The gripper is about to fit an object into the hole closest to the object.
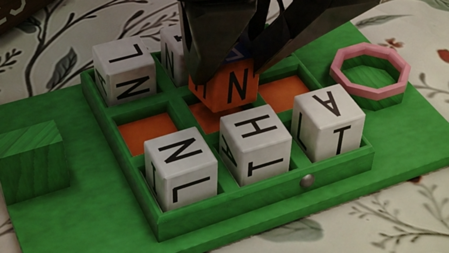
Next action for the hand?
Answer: Tilt the object's upper end 3 deg left and 9 deg toward the camera, pivoting on its bottom. Roll it 6 deg clockwise, as seen from its upper end. Then guide it straight in.
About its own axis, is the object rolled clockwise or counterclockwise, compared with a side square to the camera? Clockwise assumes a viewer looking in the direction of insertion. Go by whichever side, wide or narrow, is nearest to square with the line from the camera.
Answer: counterclockwise
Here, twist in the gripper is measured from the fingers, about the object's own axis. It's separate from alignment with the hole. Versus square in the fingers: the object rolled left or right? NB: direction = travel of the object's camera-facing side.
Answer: right
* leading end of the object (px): (222, 95)
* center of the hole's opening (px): (220, 106)
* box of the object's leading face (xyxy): [187, 78, 257, 114]
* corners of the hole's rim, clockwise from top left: (181, 96), (234, 81), (260, 117), (205, 134)
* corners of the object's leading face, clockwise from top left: (187, 89), (230, 78), (257, 102), (213, 114)
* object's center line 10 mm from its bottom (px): (223, 73)
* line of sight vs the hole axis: 48 deg
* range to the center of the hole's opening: 31.0 cm
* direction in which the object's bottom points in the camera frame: [-0.07, 0.83, 0.56]
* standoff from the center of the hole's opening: 6 mm
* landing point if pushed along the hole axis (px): (221, 107)
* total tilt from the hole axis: 10 deg
